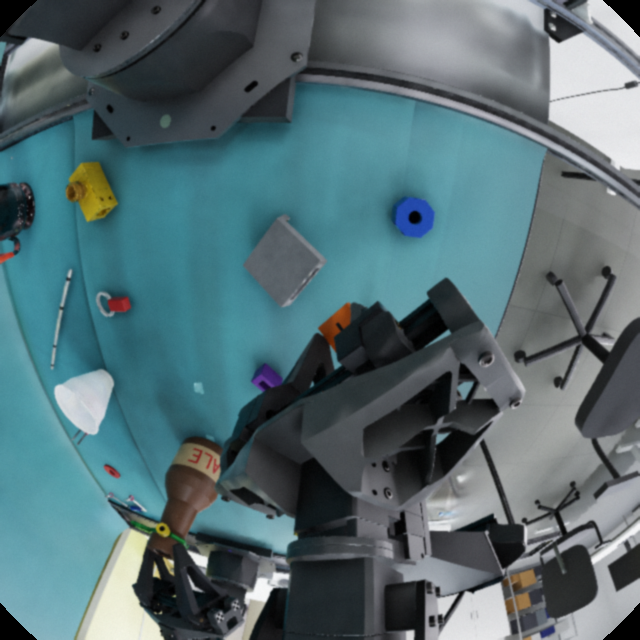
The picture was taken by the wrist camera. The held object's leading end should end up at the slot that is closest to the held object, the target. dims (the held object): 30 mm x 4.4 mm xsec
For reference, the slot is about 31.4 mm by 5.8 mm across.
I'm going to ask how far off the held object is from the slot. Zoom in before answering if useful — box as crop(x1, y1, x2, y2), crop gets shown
crop(270, 250, 370, 350)
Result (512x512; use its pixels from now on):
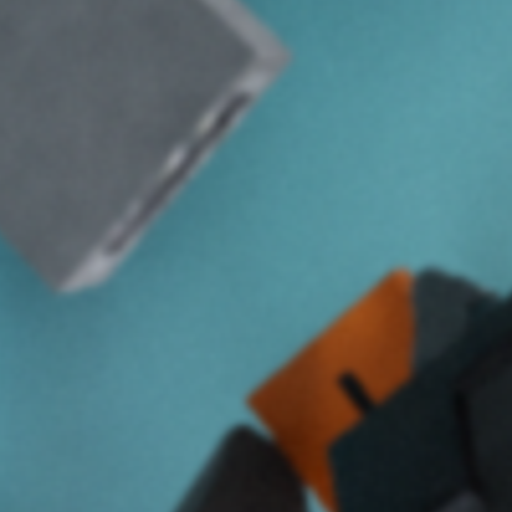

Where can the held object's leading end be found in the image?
[322, 334]

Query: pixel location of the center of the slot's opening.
[176, 175]

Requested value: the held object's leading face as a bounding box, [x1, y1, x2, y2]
[242, 265, 405, 399]

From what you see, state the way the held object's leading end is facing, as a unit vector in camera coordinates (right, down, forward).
[-0.59, -0.79, 0.14]

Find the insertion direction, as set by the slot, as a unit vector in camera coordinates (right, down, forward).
[-0.68, -0.72, 0.16]

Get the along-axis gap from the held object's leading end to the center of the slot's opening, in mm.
30 mm

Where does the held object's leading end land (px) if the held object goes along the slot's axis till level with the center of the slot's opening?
[172, 179]

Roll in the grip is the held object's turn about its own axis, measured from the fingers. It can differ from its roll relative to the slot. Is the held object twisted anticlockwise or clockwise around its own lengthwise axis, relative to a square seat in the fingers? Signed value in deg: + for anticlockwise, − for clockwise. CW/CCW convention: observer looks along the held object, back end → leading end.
6

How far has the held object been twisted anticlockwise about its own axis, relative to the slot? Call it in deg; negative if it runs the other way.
6

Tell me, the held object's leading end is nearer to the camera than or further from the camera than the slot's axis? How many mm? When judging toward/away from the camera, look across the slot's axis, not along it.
Unclear from this view: probably between 2 mm nearer and 10 mm further. I'd look again from closer, or from another side.

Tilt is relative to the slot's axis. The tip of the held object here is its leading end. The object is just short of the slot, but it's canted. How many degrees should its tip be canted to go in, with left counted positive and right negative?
+7°

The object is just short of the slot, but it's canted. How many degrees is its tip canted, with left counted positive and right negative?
-7°

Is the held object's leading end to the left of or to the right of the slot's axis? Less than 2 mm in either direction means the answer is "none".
none

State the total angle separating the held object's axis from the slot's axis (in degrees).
7 degrees
